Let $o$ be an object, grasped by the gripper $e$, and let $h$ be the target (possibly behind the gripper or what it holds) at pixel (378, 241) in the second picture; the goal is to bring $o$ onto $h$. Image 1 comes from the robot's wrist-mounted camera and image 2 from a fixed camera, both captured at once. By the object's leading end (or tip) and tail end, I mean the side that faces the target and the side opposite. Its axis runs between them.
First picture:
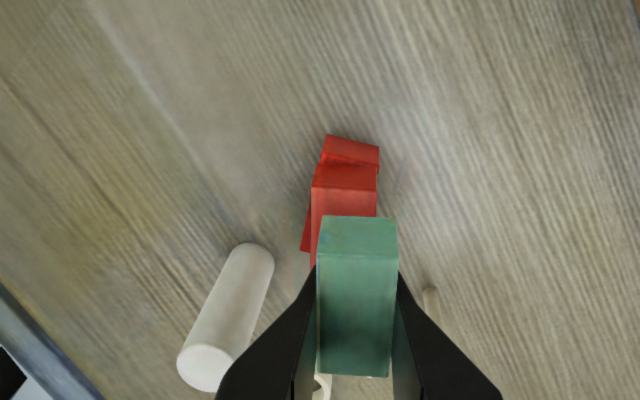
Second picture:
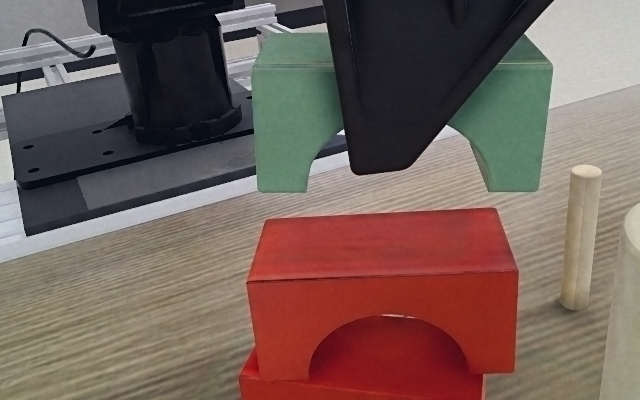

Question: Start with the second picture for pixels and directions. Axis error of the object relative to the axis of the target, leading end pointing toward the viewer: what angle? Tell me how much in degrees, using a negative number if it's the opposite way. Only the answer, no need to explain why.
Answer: 0

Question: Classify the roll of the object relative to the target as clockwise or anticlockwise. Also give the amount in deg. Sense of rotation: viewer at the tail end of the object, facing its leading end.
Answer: 0°

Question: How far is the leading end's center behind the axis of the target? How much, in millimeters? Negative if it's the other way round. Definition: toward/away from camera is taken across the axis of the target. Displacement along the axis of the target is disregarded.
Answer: +7.5

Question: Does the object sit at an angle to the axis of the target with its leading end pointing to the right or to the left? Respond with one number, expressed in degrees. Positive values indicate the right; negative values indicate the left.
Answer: -3

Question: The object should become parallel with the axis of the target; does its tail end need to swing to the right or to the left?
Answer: left
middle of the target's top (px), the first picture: (341, 247)
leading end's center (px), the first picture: (356, 275)
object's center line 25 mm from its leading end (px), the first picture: (355, 315)
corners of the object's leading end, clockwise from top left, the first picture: (322, 214), (396, 217), (386, 330), (322, 326)
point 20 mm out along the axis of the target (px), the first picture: (339, 271)
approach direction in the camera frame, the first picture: [0.10, -0.42, 0.90]
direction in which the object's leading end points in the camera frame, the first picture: [0.09, -0.47, 0.88]
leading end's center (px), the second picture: (393, 166)
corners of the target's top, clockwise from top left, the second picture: (262, 217), (496, 205), (521, 270), (244, 282)
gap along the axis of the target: 16.0 mm
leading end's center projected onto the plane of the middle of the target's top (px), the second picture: (396, 225)
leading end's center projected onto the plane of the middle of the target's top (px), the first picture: (357, 256)

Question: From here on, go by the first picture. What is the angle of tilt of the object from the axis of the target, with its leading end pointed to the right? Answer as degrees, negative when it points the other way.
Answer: -1

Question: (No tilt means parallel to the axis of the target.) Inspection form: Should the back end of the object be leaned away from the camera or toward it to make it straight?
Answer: The back end should be leaned 3° toward the camera.

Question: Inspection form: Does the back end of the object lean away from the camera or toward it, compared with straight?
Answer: The back end leans 3° away from the camera.
